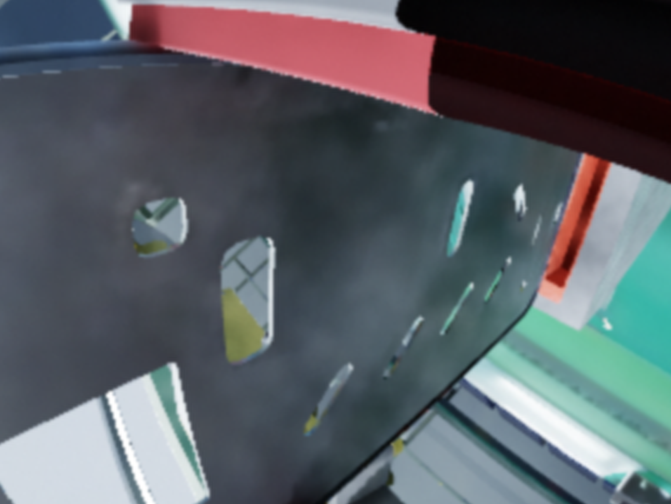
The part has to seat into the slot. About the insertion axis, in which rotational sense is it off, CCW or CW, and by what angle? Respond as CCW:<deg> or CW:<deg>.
CCW:1.5
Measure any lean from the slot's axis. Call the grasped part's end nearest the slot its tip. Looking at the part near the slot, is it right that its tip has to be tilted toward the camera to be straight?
Yes
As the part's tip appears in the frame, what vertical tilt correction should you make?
Tip tilted down
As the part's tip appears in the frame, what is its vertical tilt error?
Tip tilted up
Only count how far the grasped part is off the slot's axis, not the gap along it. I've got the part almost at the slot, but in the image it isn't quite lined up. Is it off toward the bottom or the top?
top
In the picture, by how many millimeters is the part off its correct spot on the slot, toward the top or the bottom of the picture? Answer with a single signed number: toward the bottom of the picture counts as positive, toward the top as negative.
-2.8 mm
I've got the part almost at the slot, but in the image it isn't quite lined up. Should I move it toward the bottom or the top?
bottom
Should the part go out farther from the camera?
Yes
